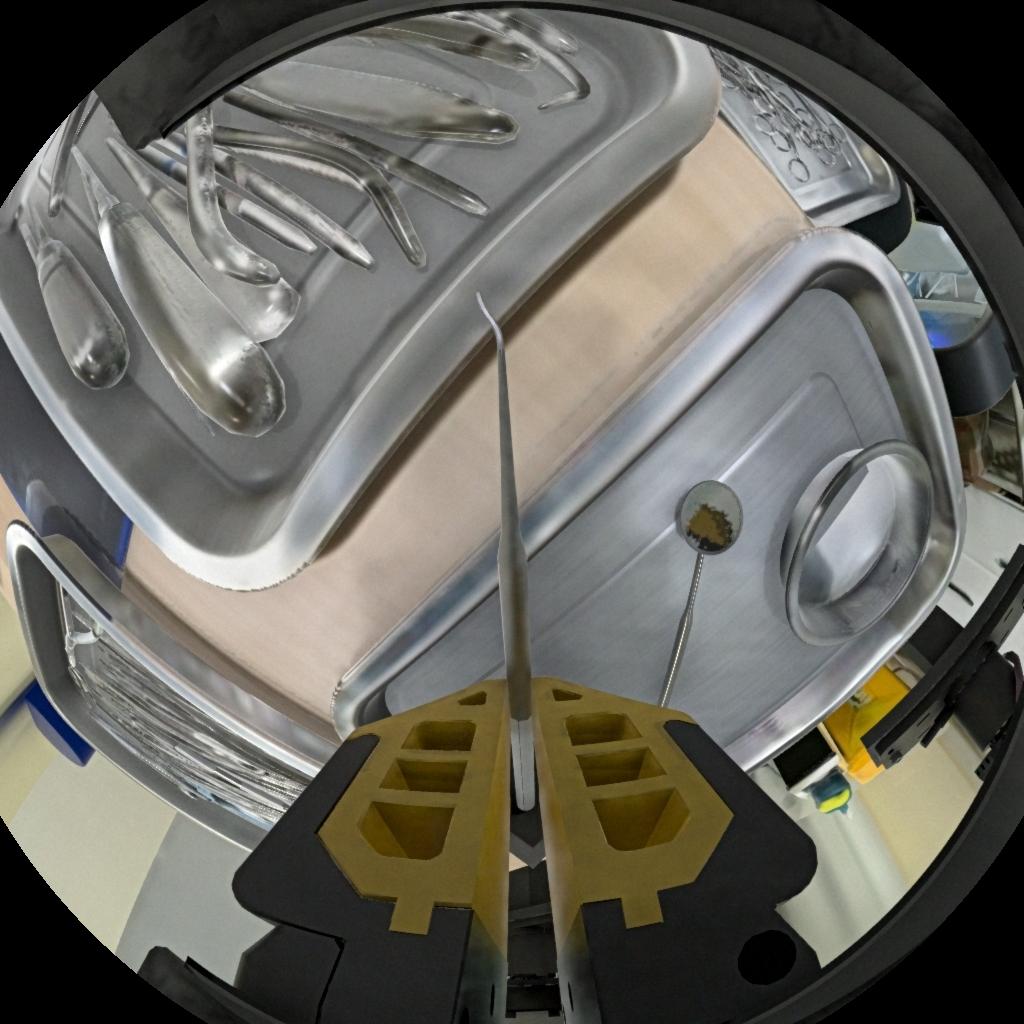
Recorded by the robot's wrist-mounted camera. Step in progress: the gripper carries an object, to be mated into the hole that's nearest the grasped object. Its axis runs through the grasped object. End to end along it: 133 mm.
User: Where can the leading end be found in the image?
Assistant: (525, 804)
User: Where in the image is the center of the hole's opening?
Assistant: (515, 800)
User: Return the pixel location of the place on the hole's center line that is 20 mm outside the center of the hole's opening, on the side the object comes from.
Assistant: (513, 769)
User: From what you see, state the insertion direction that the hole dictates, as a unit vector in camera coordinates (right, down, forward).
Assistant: [0.04, 0.93, 0.37]
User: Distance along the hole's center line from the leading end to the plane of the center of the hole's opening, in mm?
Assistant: 0.5 mm
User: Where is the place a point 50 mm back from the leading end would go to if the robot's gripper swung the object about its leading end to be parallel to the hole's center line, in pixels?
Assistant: (522, 706)
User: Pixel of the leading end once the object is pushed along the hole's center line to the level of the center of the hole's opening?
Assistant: (525, 804)
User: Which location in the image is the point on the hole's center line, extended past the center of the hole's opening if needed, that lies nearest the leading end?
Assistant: (515, 800)
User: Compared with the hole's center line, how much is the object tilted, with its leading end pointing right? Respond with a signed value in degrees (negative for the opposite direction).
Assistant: 1
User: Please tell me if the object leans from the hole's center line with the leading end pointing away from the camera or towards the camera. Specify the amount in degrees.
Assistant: 0°
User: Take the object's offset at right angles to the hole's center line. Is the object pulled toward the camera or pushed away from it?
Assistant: pulled
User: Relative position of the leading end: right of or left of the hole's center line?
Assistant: Right
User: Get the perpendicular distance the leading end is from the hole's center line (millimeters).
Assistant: 3.5 mm
